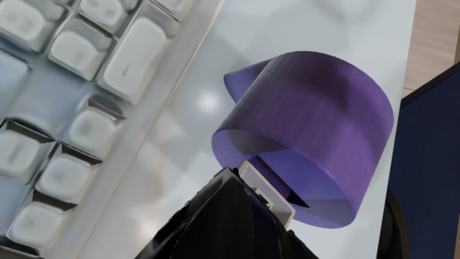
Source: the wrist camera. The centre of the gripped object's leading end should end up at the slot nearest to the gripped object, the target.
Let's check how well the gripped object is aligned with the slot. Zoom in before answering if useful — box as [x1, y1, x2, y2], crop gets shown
[170, 80, 320, 230]
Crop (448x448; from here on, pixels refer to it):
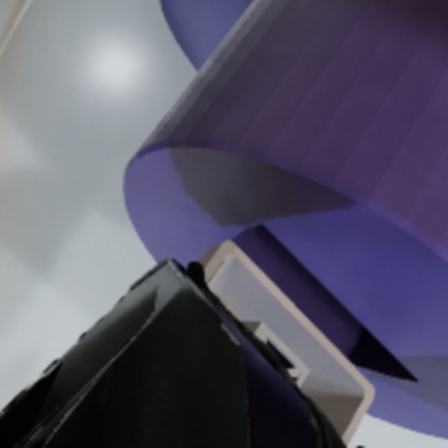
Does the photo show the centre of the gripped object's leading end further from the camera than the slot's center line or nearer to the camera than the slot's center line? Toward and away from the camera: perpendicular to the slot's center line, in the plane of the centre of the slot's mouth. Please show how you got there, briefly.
Leading end at (278, 316), slot at (313, 305)
Gap along the axis ≈ 2.4 mm
Pushed straight in, it lands at (289, 298)
Its miss has a component of 6.0 px further from the camera
Scale that way ≈ 3.68 px/mm
Offset = 6.0 / 3.68 = 1.6 mm
So: Further
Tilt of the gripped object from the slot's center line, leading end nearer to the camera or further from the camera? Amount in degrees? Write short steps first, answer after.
If it were straight, the gripped object would be seen about 70° from end-on
It's seen about 67° from end-on
Its rear end leans 70 - 67 = 3° nearer to the camera, so its leading end points further from the camera
So: Further, 3°
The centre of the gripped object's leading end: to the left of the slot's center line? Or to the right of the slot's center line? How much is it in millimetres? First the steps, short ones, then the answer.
Leading end at (278, 316), slot at (313, 305)
Gap along the axis ≈ 2.4 mm
Pushed straight in, it lands at (289, 298)
Its miss has a component of 24.5 px to the left
Scale that way ≈ 10.02 px/mm
Offset = 24.5 / 10.02 = 2.4 mm
So: Left, 2.4 mm
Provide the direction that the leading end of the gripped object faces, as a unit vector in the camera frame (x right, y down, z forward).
[0.53, -0.70, 0.48]
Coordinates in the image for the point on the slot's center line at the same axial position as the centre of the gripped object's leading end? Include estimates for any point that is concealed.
(302, 324)
